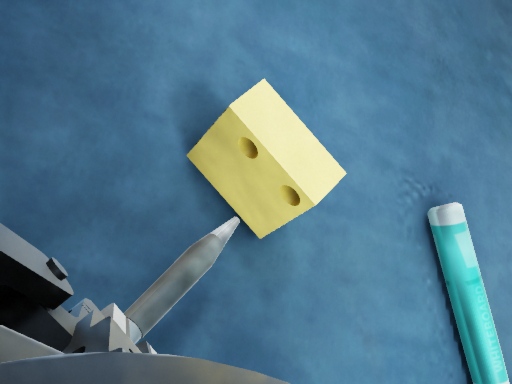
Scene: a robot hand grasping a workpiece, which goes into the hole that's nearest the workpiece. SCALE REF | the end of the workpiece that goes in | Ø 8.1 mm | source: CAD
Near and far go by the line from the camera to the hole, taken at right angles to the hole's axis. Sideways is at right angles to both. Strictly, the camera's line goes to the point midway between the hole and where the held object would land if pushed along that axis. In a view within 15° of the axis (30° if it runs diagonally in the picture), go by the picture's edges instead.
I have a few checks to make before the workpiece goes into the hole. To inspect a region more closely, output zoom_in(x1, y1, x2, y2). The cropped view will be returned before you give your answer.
zoom_in(150, 130, 320, 300)
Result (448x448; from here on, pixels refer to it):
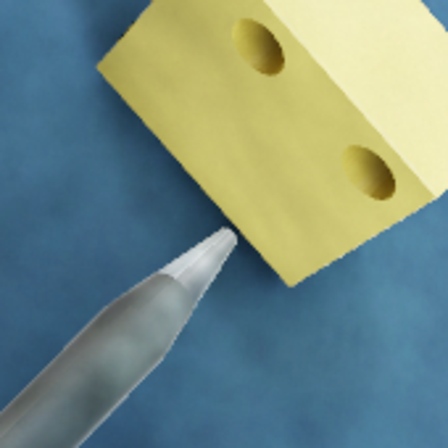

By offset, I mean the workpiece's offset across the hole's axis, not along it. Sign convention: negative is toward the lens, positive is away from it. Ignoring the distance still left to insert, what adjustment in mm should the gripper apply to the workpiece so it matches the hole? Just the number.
-2.4

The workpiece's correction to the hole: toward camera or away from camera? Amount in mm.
Toward camera, 2.4 mm.

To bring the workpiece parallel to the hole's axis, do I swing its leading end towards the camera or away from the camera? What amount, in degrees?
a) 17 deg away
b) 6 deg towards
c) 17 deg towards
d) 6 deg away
b

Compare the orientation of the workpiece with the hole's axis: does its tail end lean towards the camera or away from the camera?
towards

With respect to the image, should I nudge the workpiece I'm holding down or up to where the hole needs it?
down

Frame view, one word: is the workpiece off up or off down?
up

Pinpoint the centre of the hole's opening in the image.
(368, 172)

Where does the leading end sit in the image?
(228, 236)

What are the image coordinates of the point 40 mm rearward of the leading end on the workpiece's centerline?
(36, 432)

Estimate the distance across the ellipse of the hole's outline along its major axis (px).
68 px

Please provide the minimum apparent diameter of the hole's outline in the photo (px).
39 px

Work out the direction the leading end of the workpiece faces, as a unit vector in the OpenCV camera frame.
[0.55, -0.55, 0.63]

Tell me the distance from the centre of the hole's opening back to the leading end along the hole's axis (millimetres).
22.2 mm

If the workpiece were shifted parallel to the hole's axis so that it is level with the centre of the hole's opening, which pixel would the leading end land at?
(326, 143)

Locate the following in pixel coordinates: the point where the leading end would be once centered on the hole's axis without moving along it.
(271, 268)

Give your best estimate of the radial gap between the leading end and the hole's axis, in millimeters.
7.4 mm
